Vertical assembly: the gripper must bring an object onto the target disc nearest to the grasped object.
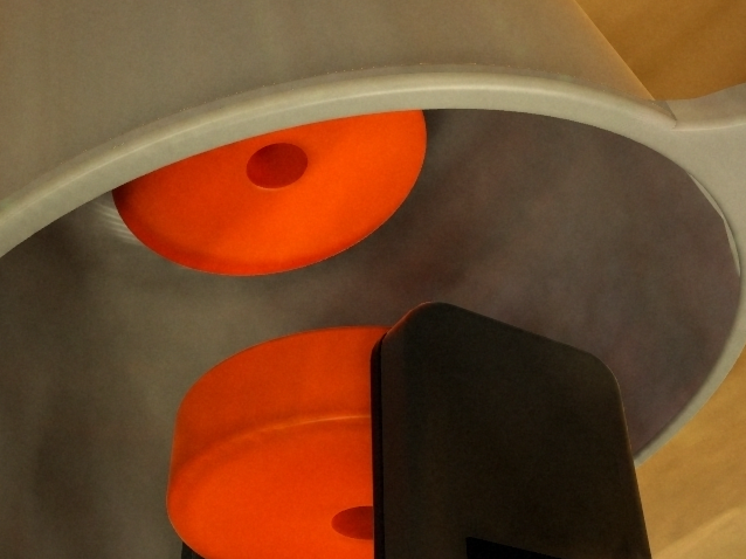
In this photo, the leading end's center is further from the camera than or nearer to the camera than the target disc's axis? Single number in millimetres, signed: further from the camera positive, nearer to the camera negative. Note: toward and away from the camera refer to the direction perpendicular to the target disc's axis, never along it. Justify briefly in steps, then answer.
Leading end at (365, 429), target disc at (274, 174)
Gap along the axis ≈ 34.3 mm
Pushed straight on, it lands at (293, 186)
Its miss has a component of 16.4 px further from the camera
Scale that way ≈ 5.83 px/mm
Offset = 16.4 / 5.83 = 2.8 mm
Final answer: 2.8
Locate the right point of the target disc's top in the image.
(429, 130)
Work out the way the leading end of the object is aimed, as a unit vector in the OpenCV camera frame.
[0.00, -0.79, 0.62]
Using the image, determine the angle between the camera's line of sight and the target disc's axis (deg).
46 deg
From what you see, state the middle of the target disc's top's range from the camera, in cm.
12.6 cm
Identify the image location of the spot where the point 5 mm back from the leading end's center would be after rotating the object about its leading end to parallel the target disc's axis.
(378, 472)
